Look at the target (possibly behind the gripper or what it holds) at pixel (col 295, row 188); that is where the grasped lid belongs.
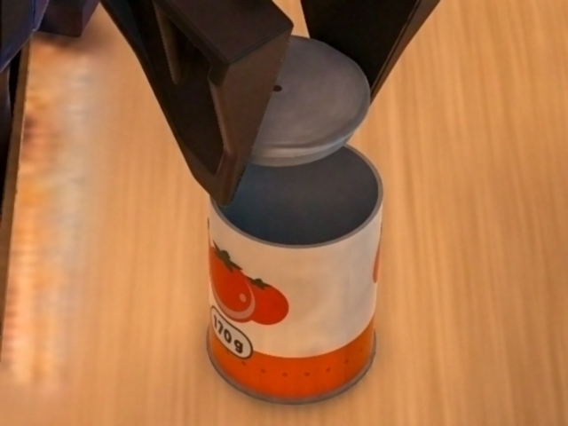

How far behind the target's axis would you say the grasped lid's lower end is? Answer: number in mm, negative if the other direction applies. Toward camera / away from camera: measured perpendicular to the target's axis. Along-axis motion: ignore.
+5

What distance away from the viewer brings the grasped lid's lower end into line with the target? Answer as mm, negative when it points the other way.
-5

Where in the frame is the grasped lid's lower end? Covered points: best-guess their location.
(276, 112)

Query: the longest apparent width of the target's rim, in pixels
165

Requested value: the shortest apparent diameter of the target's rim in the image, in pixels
110

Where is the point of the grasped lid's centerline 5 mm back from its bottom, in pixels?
(277, 97)

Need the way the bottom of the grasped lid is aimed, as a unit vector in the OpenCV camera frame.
[-0.01, 0.73, 0.68]

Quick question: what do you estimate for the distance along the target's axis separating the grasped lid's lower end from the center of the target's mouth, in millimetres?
21

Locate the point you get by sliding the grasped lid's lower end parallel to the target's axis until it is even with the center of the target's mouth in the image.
(275, 174)

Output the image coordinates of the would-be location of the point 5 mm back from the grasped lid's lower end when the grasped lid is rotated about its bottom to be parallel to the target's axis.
(277, 97)
